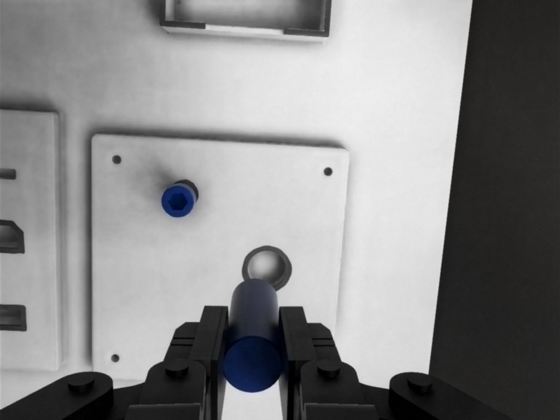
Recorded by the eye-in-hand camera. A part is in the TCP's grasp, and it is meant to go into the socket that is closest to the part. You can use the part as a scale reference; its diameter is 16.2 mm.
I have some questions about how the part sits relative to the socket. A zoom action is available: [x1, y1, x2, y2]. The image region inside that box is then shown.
[130, 180, 350, 400]
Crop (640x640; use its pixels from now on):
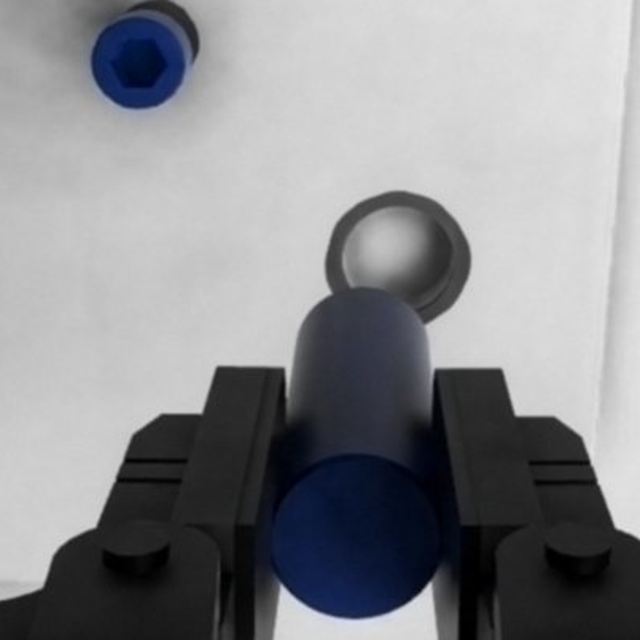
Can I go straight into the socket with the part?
Not yet. Shift the part 4.7 mm right and 3.3 mm away from the camera. Then push it straight in.
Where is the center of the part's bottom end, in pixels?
(362, 349)
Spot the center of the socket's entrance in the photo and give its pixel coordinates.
(398, 260)
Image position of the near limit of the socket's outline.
(399, 206)
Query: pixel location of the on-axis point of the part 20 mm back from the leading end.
(360, 414)
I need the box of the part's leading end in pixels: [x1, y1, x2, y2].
[295, 285, 429, 412]
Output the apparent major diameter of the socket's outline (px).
113
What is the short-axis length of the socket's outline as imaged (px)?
107
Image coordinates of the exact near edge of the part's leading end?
(363, 285)
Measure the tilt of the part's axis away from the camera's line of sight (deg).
20
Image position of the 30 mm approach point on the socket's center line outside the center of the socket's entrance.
(399, 326)
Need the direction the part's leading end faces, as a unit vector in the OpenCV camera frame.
[-0.03, -0.19, 0.98]
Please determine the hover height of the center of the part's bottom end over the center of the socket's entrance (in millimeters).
48.2
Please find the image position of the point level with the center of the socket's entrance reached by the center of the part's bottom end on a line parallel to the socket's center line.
(367, 239)
